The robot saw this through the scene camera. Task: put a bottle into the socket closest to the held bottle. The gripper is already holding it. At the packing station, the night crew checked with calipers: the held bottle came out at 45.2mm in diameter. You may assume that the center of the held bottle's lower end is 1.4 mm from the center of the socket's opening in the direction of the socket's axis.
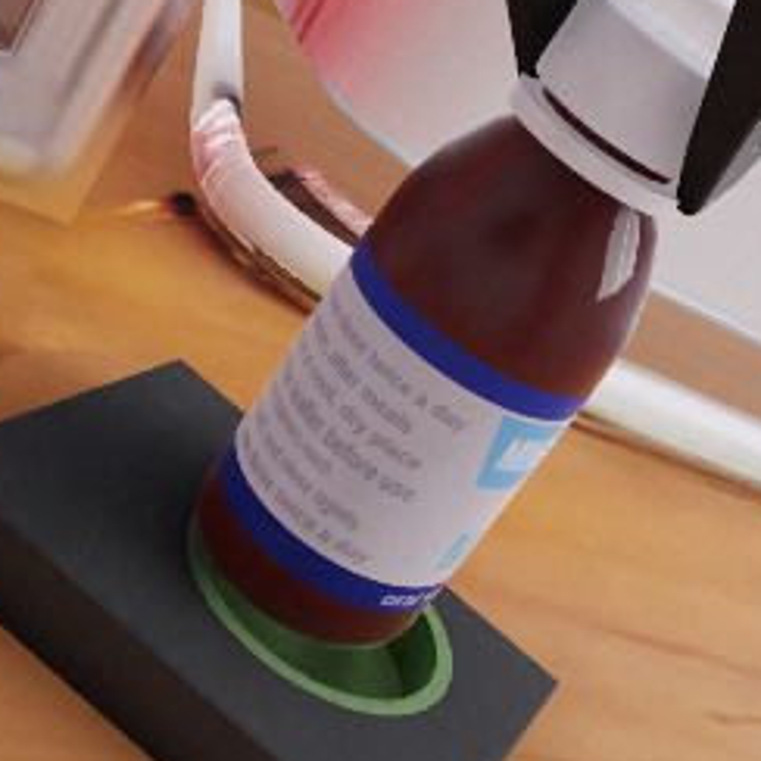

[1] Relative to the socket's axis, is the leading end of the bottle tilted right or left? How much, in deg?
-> 0.6 degrees right
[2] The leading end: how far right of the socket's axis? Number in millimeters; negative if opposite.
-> -7
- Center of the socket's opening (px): (324, 597)
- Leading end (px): (299, 565)
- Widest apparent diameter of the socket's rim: 269 px
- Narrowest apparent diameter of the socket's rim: 140 px
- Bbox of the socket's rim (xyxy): [205, 504, 437, 700]
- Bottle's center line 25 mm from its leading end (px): (371, 464)
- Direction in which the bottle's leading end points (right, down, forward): [-0.56, 0.72, 0.41]
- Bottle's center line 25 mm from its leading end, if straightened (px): (373, 464)
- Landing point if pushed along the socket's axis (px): (295, 570)
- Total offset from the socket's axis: 7 mm
